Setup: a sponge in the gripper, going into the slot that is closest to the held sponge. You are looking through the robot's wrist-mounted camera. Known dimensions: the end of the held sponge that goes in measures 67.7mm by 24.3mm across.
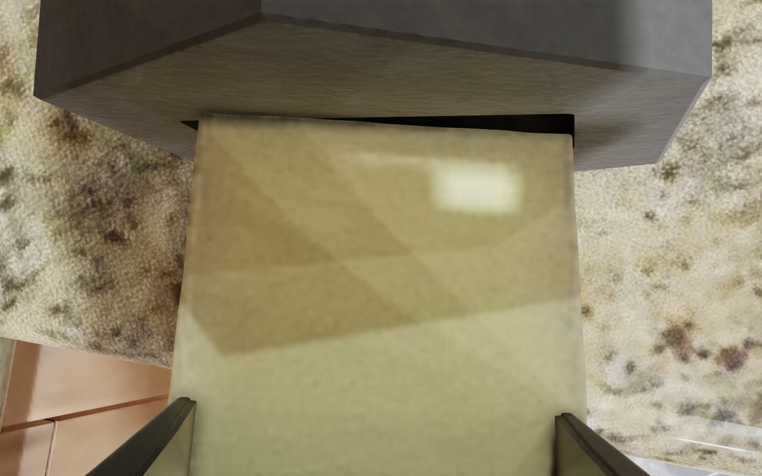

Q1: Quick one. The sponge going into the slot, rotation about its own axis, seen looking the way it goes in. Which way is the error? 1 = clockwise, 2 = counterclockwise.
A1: 1

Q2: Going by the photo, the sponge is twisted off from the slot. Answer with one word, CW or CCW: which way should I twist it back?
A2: CCW

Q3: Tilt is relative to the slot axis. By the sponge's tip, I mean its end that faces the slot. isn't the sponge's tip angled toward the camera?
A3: no
